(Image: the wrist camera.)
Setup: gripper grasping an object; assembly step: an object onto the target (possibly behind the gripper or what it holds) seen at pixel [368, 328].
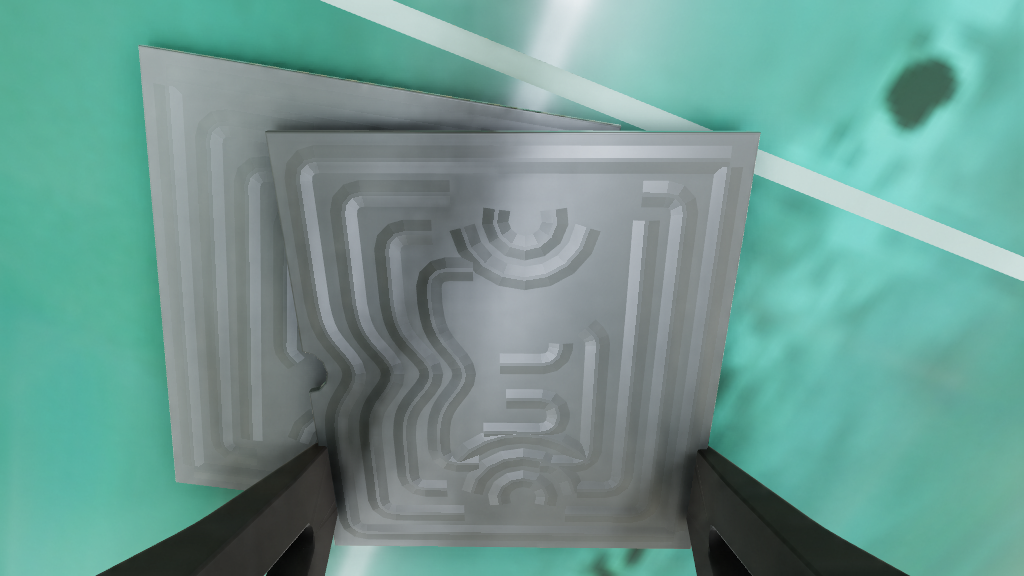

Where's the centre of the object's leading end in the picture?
(512, 368)

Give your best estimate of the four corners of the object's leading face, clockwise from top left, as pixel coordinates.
(269, 129), (756, 130), (688, 541), (337, 538)

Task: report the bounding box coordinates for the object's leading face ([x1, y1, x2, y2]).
[269, 129, 756, 541]

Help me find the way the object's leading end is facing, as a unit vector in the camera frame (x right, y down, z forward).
[0.01, -0.42, 0.91]

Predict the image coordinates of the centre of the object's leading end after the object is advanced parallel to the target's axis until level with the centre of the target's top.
(512, 359)

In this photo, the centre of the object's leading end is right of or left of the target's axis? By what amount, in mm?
25.3 mm right

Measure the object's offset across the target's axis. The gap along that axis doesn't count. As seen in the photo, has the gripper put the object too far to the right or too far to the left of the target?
It has put it too far to the right.

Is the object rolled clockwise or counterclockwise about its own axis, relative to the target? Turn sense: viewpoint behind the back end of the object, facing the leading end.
Counterclockwise

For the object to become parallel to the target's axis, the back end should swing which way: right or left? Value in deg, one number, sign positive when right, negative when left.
1

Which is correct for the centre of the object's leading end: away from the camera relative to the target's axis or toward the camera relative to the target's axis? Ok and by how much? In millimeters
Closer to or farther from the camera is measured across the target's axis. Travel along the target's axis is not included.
0.2 mm away
